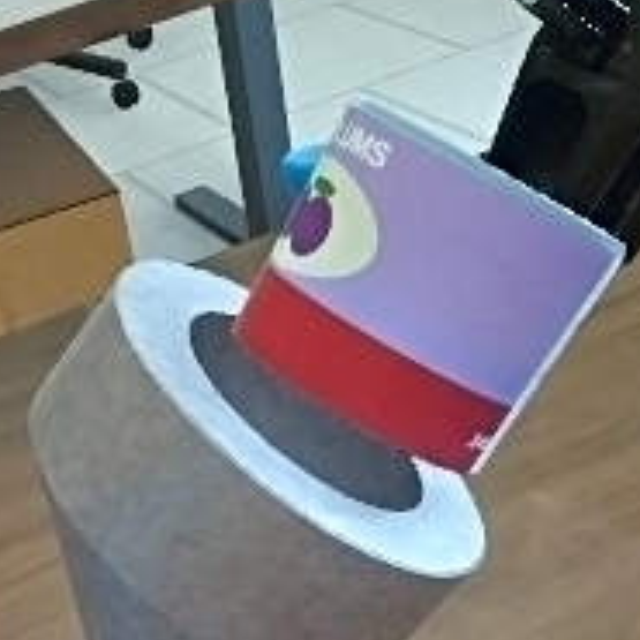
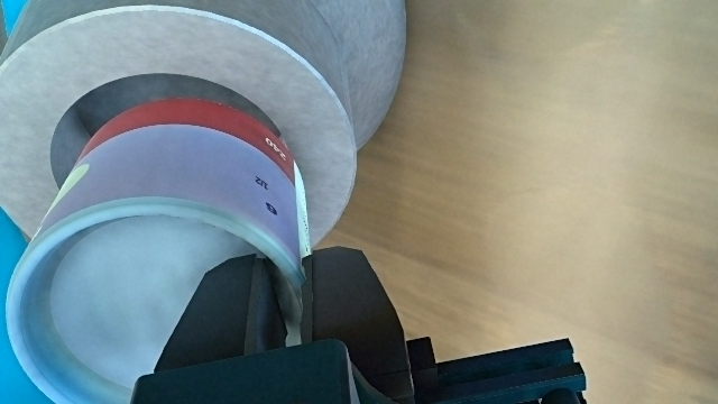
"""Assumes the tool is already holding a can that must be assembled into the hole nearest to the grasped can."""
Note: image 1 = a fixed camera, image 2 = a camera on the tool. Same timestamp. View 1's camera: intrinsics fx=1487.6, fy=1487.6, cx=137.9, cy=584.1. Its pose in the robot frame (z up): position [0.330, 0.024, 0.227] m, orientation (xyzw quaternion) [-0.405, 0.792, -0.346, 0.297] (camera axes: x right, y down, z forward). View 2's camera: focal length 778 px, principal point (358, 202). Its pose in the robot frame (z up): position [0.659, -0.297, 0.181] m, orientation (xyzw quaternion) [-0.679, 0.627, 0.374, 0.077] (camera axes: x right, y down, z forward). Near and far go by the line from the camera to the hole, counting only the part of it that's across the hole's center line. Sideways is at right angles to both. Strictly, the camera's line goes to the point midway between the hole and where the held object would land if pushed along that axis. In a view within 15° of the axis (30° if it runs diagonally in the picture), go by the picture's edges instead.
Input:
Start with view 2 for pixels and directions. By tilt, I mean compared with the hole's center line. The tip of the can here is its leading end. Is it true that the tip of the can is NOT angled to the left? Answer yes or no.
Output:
yes

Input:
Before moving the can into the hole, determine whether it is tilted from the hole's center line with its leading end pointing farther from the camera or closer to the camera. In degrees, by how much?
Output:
12 deg farther

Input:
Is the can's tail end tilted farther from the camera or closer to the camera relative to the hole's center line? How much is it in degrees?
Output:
12 deg closer

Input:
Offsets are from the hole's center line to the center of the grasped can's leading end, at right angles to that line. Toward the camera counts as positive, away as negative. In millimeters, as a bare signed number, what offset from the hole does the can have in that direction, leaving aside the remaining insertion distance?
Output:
-3.3

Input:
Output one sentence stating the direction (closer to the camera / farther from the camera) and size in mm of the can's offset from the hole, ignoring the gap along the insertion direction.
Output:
The can is 3.3 mm farther from the camera.
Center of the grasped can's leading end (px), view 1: (354, 399)
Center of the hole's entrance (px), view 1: (308, 408)
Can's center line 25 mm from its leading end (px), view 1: (413, 300)
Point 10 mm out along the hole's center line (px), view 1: (335, 375)
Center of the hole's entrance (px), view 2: (173, 171)
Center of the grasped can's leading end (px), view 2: (191, 202)
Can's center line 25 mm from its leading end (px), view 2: (180, 253)
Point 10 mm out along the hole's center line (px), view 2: (170, 195)
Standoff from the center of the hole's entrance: 0.83 cm
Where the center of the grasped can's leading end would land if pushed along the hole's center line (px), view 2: (193, 182)
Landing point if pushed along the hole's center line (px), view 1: (331, 427)

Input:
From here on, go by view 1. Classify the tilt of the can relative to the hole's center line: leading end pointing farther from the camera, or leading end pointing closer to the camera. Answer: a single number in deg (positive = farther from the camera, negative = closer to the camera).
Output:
-9

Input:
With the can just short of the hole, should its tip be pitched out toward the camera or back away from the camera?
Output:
Back away from the camera

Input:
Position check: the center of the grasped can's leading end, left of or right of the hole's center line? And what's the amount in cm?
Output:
0.66 cm right

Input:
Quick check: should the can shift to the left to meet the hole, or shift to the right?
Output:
It should shift to the left.
